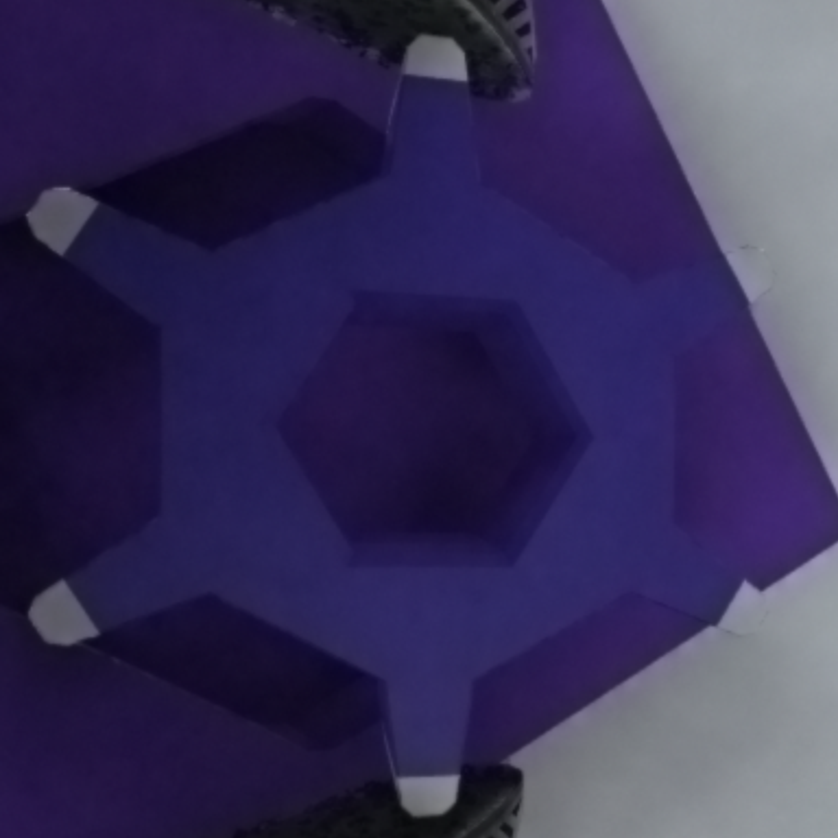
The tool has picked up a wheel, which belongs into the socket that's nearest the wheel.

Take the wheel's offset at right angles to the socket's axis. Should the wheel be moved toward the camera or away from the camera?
toward the camera
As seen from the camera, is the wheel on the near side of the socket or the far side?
far
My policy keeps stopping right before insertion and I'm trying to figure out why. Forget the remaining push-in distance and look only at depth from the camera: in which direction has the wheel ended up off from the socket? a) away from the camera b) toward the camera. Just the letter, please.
a
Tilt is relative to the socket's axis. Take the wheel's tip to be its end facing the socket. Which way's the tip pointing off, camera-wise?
Away from the camera.
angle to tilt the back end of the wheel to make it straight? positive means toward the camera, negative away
-14°
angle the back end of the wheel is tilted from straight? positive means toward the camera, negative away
+14°
